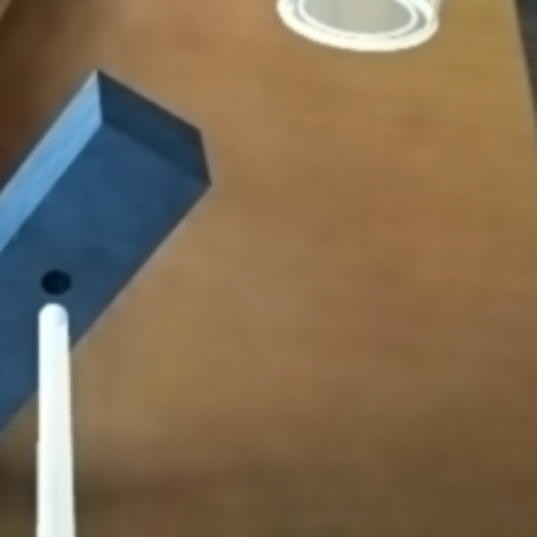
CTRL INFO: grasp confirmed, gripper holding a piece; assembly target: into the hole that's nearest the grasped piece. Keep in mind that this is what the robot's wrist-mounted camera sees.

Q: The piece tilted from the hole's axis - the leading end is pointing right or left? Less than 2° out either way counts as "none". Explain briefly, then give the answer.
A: Leading end at (53, 316)
50 mm back along its center line: (55, 462)
If it were straight, that would be at (57, 496)
The difference has a component of 1.4 px left
At about 5.7 px/mm, that's 1.4 / 5.7 = 0.2 mm
Its tail end leans asin(0.2 / 50) = 0° that way
Final answer: none

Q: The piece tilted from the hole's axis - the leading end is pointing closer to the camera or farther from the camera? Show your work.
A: Leading end at (53, 316)
50 mm back along its center line: (55, 462)
If it were straight, that would be at (57, 496)
The difference has a component of 31.7 px closer to the camera
At about 4.31 px/mm, that's 31.7 / 4.31 = 7.4 mm
Its tail end leans asin(7.4 / 50) = 9° that way, so its leading end points farther from the camera
Final answer: Farther

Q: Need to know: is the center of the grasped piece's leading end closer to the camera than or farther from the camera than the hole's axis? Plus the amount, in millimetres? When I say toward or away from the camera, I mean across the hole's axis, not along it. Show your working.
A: Leading end at (53, 316), hole at (56, 282)
Gap along the axis ≈ 14.6 mm
Pushed straight in, it lands at (52, 274)
Its miss has a component of 8.7 px closer to the camera
Scale that way ≈ 3.74 px/mm
Offset = 8.7 / 3.74 = 2.3 mm
Final answer: Closer, 2.3 mm
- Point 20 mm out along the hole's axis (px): (57, 342)
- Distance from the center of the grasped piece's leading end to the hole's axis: 2.4 mm
